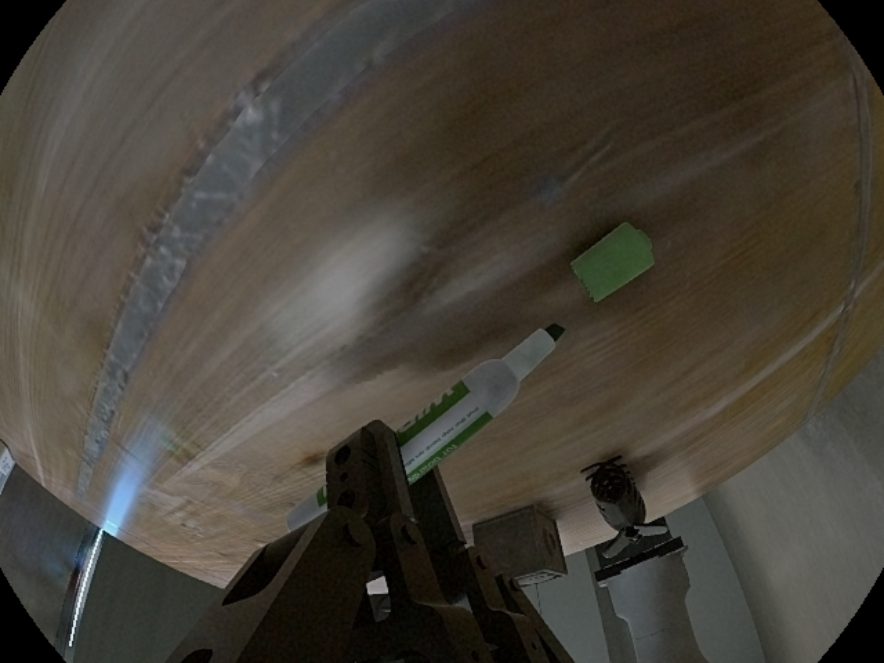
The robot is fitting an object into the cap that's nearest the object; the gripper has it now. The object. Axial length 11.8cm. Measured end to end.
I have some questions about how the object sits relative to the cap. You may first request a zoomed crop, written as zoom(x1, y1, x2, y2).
zoom(490, 230, 660, 400)
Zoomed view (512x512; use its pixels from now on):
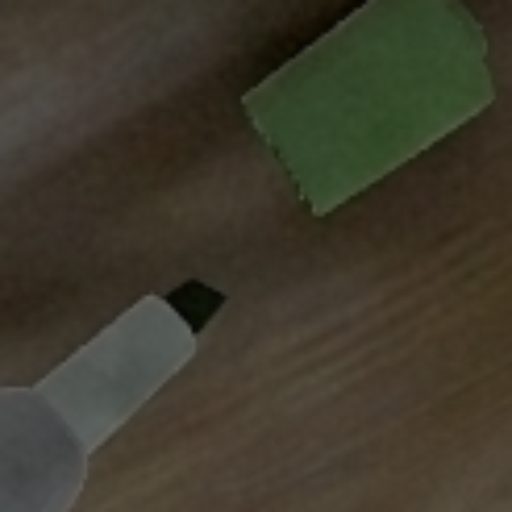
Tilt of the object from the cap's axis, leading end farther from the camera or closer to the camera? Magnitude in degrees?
20° farther
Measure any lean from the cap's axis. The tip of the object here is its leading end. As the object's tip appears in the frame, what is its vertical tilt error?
Tip tilted up
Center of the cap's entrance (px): [279, 158]
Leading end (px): [221, 287]
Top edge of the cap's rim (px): [244, 108]
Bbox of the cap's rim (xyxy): [244, 107, 313, 208]
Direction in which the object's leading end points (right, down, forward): [0.77, -0.64, 0.00]
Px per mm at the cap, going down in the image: 9.1
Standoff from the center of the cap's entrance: 13 mm
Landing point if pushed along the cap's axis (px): [321, 219]
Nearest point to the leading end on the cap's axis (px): [183, 224]
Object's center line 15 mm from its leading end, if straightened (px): [109, 361]
